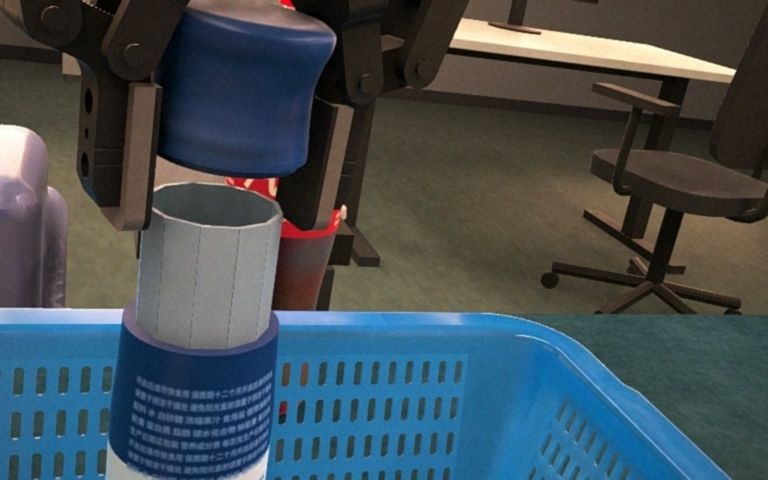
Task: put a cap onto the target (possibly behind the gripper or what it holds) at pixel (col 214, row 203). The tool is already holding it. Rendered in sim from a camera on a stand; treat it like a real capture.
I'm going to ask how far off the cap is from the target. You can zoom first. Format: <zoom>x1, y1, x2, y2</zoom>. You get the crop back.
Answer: <zoom>50, 0, 460, 410</zoom>
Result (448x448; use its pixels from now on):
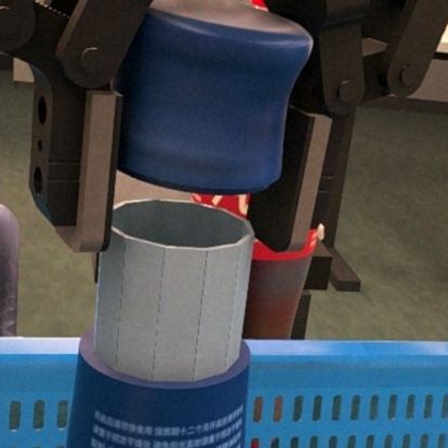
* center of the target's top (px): (179, 222)
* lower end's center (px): (189, 165)
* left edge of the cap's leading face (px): (104, 151)
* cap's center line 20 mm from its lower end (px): (201, 87)
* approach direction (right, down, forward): [-0.16, 0.93, 0.34]
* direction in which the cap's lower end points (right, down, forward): [-0.22, 0.91, 0.36]
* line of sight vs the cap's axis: 72.7 degrees
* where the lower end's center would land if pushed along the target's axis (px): (183, 225)
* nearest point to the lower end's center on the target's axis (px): (185, 162)
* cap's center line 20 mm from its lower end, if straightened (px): (197, 85)
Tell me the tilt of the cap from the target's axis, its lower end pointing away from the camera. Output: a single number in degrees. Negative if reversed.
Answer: 2.0
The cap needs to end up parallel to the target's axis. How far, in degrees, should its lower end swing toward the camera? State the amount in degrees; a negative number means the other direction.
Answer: 2.0
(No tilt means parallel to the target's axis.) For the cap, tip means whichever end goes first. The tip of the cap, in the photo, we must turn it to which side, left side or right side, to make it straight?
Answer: right
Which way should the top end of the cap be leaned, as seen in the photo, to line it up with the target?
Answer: Left
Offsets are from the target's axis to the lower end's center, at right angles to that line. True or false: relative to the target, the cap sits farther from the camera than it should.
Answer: False
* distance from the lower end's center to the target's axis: 3 mm
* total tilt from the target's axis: 3.5 degrees
